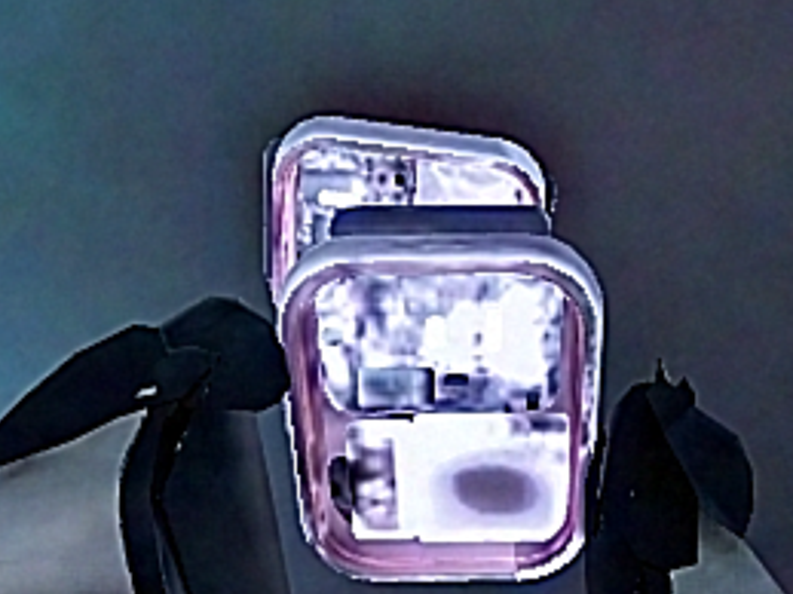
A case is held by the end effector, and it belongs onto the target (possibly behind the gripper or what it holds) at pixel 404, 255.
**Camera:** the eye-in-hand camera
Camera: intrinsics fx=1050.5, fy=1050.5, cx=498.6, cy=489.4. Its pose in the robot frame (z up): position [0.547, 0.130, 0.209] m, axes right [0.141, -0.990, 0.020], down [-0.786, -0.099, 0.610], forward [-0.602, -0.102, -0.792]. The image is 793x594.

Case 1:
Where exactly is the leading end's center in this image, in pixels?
(445, 388)

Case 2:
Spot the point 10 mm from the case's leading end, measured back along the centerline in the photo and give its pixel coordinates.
(443, 426)

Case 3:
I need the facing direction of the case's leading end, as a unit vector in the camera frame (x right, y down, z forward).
[-0.02, -0.54, 0.84]

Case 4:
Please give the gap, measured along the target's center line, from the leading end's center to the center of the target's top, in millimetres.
48

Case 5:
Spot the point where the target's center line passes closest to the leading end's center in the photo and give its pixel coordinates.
(386, 411)

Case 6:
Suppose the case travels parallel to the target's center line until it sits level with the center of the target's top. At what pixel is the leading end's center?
(451, 235)

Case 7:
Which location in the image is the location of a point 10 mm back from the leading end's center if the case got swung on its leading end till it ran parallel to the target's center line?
(444, 432)

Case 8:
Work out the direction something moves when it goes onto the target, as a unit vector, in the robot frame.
[0.00, 0.00, -1.00]

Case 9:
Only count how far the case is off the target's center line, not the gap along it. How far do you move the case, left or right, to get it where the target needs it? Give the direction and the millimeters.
8 mm left

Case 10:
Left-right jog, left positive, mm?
8 mm

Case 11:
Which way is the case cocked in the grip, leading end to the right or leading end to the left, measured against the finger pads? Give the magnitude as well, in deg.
1° right

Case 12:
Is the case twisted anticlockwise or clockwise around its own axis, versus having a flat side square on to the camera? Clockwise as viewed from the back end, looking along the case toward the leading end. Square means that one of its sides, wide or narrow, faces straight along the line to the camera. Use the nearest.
Anticlockwise

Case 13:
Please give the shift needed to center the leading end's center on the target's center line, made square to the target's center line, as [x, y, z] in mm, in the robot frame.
[-4.6, 7.5, 0.0]

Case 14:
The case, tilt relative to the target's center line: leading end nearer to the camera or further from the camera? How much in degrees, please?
5° further

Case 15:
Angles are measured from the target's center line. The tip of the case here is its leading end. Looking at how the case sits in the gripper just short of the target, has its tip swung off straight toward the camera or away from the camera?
Its tip has swung 5° away from the camera.

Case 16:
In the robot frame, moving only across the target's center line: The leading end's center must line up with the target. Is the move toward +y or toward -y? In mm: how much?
7 mm +y

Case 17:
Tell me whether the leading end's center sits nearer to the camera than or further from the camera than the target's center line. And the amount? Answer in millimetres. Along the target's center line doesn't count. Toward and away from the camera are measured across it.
4 mm nearer

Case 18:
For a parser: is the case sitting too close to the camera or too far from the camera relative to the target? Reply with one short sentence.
It is too close to the camera.

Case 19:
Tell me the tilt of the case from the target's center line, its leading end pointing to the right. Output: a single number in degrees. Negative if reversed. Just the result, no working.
+1

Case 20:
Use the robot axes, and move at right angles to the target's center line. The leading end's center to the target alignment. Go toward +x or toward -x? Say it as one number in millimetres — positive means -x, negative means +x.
+5
